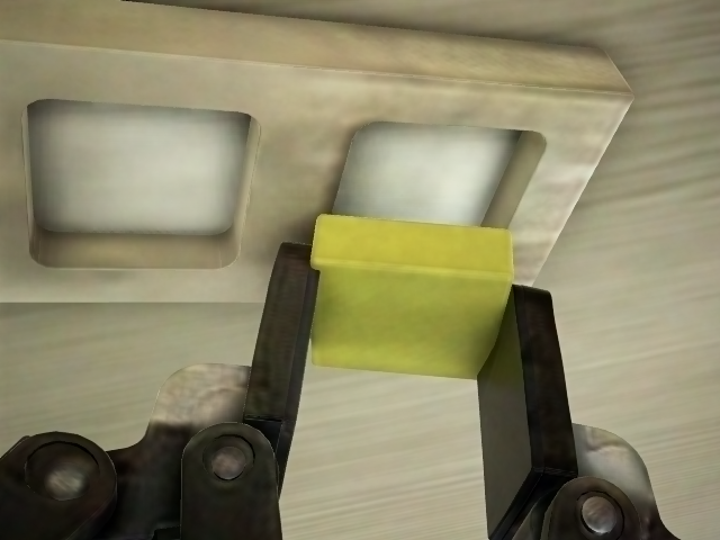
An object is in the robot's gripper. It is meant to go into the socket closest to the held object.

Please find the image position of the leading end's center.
(407, 276)
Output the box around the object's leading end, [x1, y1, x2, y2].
[316, 210, 512, 333]
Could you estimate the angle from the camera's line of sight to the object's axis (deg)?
50°
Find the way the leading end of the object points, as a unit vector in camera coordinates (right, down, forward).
[0.08, -0.76, 0.65]
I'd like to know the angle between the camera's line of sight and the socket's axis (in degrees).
46°
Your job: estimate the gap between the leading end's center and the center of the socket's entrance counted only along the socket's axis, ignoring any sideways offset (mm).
12.1 mm
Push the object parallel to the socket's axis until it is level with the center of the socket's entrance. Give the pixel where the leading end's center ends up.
(392, 228)
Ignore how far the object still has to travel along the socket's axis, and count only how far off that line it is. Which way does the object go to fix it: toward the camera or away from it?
Toward the camera, 2.6 mm.
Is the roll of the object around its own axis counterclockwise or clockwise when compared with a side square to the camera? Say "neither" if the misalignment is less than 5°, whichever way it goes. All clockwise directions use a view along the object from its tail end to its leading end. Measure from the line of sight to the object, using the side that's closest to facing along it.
neither
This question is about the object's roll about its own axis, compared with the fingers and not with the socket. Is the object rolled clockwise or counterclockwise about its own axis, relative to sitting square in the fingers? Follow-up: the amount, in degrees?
Counterclockwise, 8°
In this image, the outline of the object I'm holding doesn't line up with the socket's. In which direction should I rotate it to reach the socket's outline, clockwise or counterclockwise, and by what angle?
Clockwise, 11°.
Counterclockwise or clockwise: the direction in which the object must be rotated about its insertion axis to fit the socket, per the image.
clockwise
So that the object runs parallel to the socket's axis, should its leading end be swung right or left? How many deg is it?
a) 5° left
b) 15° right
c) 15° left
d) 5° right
c
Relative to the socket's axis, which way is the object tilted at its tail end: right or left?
Left
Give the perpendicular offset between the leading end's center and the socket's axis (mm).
8.2 mm
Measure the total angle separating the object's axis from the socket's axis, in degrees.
15°
